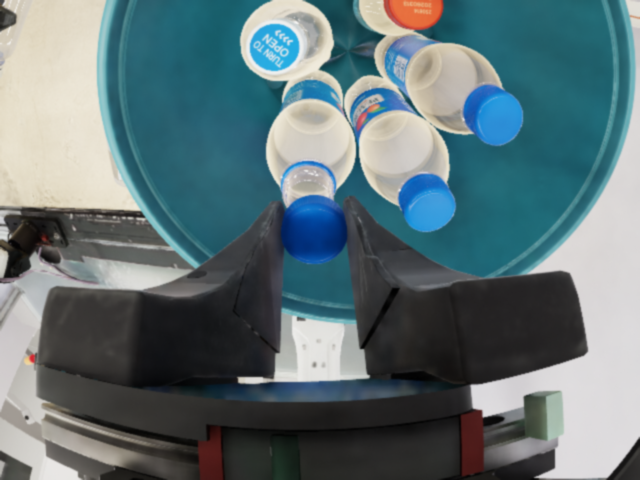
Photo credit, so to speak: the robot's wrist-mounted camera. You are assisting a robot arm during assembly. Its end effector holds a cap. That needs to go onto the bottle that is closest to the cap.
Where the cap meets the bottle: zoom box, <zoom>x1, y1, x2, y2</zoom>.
<zoom>270, 160, 380, 270</zoom>
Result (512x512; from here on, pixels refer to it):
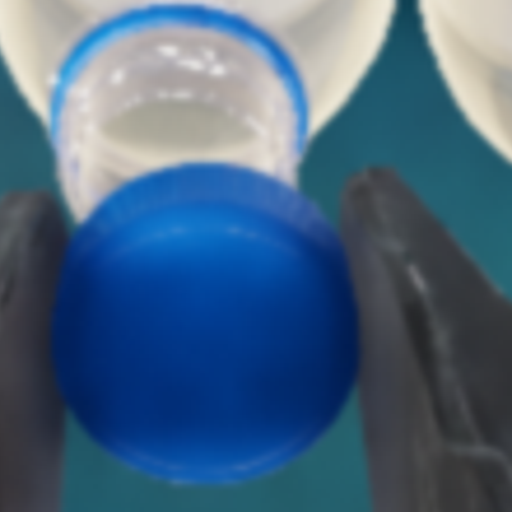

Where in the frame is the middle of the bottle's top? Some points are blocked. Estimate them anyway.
(175, 184)

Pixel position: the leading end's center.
(205, 302)

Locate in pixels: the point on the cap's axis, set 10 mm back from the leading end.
(206, 344)

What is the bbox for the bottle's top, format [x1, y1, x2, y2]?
[64, 87, 286, 273]

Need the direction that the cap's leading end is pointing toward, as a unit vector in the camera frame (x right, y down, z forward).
[-0.02, -0.46, 0.89]

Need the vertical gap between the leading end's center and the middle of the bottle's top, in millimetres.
18.0 mm

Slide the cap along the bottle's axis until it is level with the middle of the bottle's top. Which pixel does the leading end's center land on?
(206, 203)

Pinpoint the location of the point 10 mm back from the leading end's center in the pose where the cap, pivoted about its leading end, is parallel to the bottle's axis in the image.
(204, 365)

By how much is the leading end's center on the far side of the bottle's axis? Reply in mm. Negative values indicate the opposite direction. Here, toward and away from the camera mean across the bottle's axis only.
2.4

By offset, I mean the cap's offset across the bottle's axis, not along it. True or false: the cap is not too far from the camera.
False

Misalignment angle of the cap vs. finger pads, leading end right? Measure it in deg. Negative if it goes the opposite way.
-1.0

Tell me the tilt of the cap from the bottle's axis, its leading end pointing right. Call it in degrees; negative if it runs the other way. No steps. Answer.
-0.5

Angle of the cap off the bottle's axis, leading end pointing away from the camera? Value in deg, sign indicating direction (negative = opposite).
13.7

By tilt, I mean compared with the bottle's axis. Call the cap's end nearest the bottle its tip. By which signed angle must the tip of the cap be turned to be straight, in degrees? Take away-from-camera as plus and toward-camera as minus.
-13.7°
